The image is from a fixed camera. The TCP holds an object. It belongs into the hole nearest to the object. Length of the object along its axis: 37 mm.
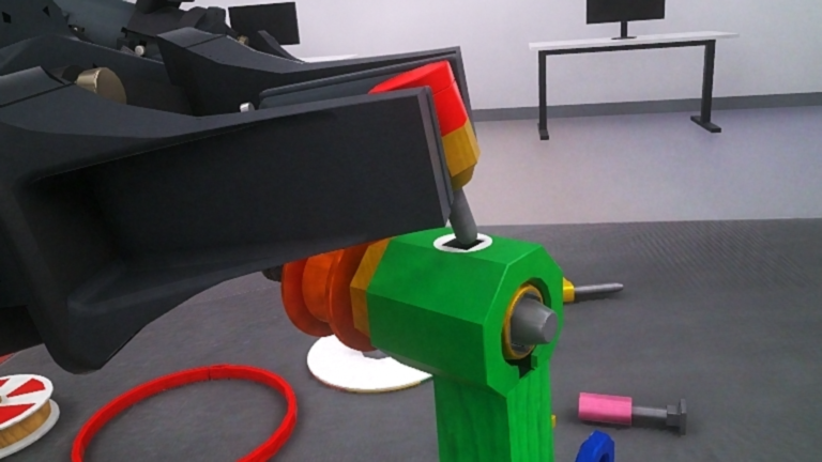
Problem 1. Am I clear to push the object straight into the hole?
No. Tilt the object's back end 17 degrees to the right and 3 degrees further from the camera, pivoting on its bottom. Shift the object 0.15 cm to the left and 0.41 cm further from the camera. Then slide it straight in.
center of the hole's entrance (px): (462, 242)
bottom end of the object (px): (469, 241)
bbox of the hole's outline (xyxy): [441, 235, 484, 249]
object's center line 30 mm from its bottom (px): (420, 109)
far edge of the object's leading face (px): (469, 237)
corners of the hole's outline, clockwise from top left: (441, 244), (459, 235), (484, 240), (466, 249)
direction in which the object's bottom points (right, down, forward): [0.36, 0.88, 0.32]
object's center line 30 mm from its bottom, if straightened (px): (463, 99)
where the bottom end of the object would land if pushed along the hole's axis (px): (469, 248)
